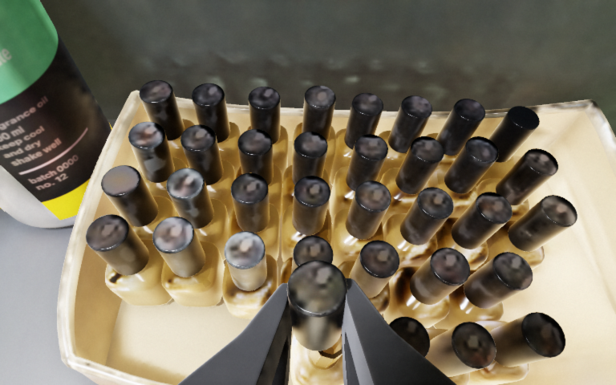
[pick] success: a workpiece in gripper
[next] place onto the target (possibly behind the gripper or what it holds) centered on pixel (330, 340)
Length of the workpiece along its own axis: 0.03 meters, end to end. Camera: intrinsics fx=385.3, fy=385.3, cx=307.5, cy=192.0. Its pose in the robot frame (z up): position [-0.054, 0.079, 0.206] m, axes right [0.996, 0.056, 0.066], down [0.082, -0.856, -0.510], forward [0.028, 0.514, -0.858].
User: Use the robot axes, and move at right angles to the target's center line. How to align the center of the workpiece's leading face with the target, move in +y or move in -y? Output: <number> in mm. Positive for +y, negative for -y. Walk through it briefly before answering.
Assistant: Move right ≈ 6.1 mm, along [1.00, 0.06, 0.00]
Move down in the image ≈ 1.6 mm, along [0.06, -1.00, 0.00]
y: 6.1 × 0.06 + 1.6 × -1.0 = -1.2 mm
Answer: -1.2

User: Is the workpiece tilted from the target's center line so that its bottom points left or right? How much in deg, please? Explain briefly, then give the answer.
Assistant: Bottom at (317, 326)
20 mm back along its center line: (317, 300)
If it were straight, that would be at (323, 310)
The difference has a component of 6.3 px left
At about 3.63 px/mm, that's 6.3 / 3.63 = 1.7 mm
Its rear end leans asin(1.7 / 20) = 5° that way, so its bottom points right
Answer: 5° right

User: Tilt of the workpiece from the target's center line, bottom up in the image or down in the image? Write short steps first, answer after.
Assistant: Bottom at (317, 326)
20 mm back along its center line: (317, 300)
If it were straight, that would be at (323, 310)
The difference has a component of 10.0 px up in the image
At about 3.68 px/mm, that's 10.0 / 3.68 = 2.7 mm
Its rear end leans asin(2.7 / 20) = 8° that way, so its bottom points down in the image
Answer: Down

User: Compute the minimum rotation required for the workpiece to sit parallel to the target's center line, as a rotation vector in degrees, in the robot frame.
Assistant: [7, 5, 0]

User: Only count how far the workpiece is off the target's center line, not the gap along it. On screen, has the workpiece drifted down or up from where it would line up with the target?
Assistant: Up

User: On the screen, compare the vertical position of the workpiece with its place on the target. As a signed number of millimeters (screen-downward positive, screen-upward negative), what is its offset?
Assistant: -1.6 mm

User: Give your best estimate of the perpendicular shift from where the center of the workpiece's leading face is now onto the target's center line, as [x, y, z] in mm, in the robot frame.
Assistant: [6.1, -1.2, 0.0]
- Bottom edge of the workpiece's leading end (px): (317, 352)
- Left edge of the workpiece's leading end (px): (292, 326)
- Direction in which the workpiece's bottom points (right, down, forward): [0.02, 0.62, 0.78]
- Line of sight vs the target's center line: 12°
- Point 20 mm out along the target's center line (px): (338, 329)

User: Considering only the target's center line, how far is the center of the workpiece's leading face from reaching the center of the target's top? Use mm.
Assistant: Can't tell exactly when looking along the axis: probably 12 to 27 mm. A side view would settle it.
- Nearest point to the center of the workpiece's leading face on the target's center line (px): (336, 331)
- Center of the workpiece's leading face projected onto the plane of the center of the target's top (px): (313, 336)
